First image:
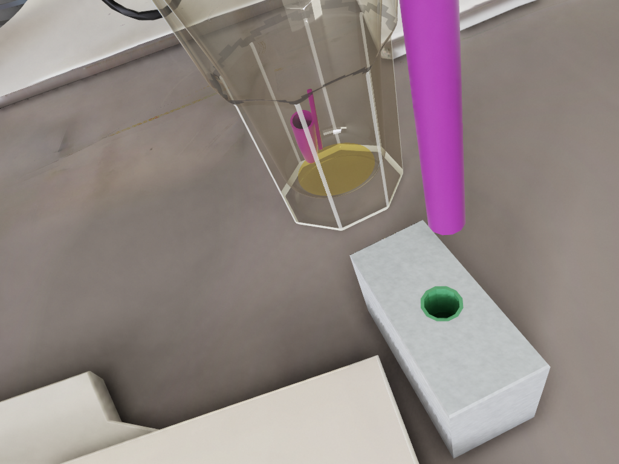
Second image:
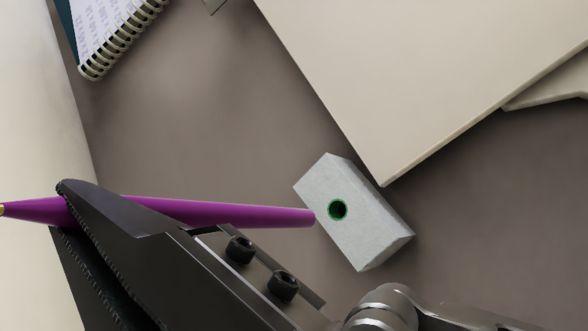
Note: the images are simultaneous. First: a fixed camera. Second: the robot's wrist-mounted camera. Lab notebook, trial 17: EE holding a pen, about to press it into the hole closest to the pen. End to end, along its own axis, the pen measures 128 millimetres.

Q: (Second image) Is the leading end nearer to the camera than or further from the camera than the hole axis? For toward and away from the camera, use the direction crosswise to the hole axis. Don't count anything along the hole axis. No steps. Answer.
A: Further

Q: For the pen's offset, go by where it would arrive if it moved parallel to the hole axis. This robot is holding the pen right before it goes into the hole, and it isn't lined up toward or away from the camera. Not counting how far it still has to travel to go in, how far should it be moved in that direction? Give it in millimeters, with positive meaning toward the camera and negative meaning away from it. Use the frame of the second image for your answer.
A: +1.9 mm

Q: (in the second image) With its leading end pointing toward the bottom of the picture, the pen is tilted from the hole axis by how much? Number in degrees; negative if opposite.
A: 1.3

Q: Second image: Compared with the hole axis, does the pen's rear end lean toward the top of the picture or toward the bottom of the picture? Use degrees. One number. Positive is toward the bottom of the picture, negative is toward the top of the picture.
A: -1.3

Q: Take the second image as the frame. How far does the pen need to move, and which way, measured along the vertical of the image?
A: 4.3 mm toward the top

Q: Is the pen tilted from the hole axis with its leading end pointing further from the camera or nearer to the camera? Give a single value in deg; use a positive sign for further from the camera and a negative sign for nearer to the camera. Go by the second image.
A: 0.5

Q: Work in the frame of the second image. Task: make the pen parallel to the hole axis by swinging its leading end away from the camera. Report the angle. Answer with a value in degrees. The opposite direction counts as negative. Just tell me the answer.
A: -0.5
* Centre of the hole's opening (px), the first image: [441, 303]
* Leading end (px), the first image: [446, 221]
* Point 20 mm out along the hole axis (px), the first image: [437, 261]
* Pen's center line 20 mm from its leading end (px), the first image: [441, 156]
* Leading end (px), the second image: [307, 218]
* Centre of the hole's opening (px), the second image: [337, 209]
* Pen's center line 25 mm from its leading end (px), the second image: [279, 217]
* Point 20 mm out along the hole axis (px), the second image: [320, 209]
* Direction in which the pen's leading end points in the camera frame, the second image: [0.48, 0.13, 0.87]
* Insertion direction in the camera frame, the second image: [0.49, 0.11, 0.87]
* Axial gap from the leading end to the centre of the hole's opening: 30.4 mm
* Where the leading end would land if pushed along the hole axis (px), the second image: [334, 218]
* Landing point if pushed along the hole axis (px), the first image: [450, 291]
